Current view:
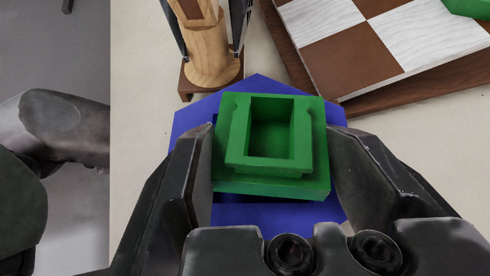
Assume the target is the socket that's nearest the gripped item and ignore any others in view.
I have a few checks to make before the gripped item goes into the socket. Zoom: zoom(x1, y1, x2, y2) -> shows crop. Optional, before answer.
zoom(110, 16, 370, 276)
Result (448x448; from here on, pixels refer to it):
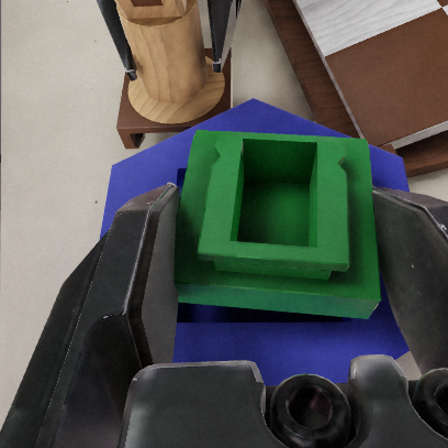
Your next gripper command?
Tilt the gripped item's rear end 4° toward the camera, pivoting on its leading end. Twist it 5° counterclockwise, as seen from its rear end. Shift the gripped item 4.7 mm left. Then slide it straight in.
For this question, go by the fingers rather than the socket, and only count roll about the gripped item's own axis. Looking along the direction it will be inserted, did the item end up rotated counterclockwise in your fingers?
No
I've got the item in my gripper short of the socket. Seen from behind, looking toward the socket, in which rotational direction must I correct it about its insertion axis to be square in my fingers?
Counter-clockwise
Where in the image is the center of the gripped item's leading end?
(273, 226)
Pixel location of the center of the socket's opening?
(255, 237)
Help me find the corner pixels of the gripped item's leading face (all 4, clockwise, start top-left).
(200, 153), (358, 162), (368, 319), (171, 302)
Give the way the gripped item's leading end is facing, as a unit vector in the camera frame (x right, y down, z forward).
[0.04, 0.54, 0.84]
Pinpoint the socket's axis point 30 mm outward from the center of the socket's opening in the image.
(253, 177)
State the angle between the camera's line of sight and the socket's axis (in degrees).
25°
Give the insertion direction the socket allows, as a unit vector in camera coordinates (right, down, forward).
[0.06, 0.47, 0.88]
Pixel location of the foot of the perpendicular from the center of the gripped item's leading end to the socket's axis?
(255, 226)
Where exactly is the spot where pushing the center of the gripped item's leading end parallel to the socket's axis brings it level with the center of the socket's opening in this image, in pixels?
(273, 236)
